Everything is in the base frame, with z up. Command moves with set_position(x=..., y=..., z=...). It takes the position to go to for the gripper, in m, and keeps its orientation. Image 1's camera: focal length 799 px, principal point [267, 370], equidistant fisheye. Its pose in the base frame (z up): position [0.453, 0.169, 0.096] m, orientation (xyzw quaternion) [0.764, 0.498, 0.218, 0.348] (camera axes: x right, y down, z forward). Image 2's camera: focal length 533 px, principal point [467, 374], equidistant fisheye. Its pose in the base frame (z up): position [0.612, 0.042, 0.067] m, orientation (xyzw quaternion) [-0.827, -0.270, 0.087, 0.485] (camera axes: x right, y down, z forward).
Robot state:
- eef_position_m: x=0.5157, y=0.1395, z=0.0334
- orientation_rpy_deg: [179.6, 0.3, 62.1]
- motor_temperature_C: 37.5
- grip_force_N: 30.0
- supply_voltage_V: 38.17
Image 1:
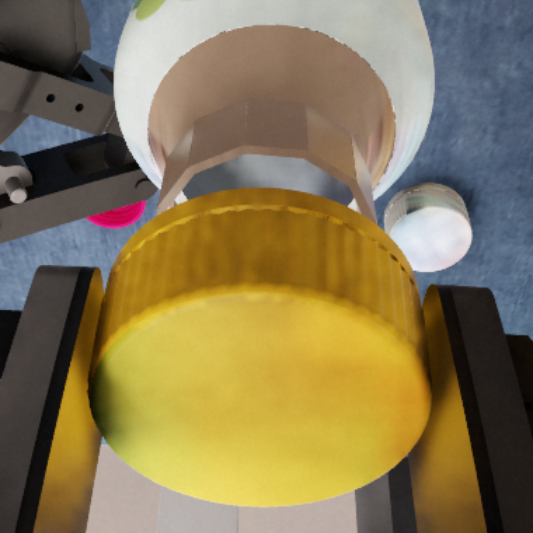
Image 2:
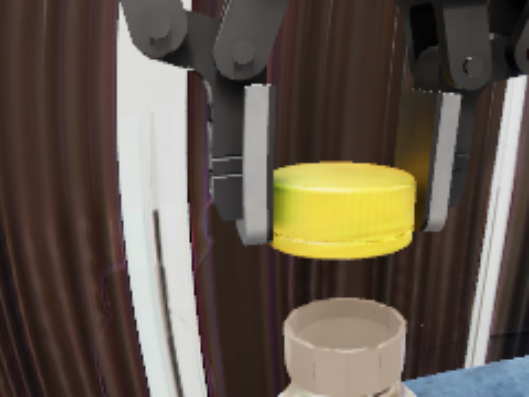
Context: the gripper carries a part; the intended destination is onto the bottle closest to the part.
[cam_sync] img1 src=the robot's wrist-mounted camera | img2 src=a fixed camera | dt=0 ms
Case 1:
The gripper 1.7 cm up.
set_position(x=0.5157, y=0.1395, z=0.0504)
